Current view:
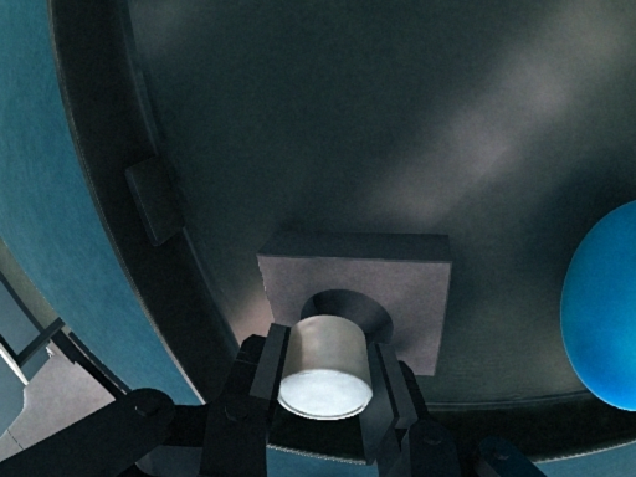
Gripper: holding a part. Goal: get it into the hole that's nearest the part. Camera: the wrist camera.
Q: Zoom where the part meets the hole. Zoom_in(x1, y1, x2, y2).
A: zoom_in(200, 237, 440, 477)
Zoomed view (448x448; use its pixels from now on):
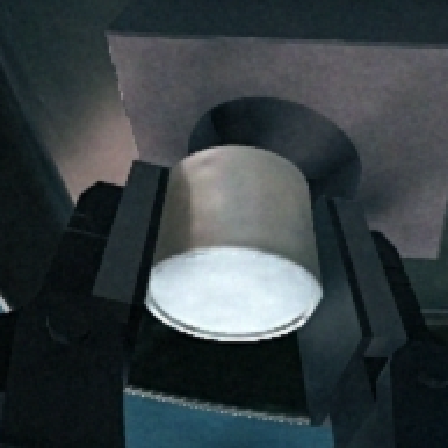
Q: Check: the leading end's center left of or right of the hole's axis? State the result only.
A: Left
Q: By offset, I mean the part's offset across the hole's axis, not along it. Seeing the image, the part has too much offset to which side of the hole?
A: The left
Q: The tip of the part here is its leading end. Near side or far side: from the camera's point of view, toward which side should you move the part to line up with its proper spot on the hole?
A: Near side
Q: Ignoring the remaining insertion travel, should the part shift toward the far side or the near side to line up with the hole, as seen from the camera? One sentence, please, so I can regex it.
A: It should shift toward the near side.
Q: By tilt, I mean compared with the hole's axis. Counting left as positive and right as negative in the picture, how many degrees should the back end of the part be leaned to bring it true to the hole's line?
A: 13°
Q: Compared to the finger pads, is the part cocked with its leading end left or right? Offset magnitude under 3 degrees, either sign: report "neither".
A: neither
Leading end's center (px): [236, 195]
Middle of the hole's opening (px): [272, 167]
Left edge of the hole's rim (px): [188, 139]
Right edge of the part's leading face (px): [306, 206]
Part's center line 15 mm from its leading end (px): [233, 258]
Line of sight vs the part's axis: 48 degrees
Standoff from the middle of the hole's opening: 6 mm
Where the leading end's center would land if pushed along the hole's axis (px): [244, 174]
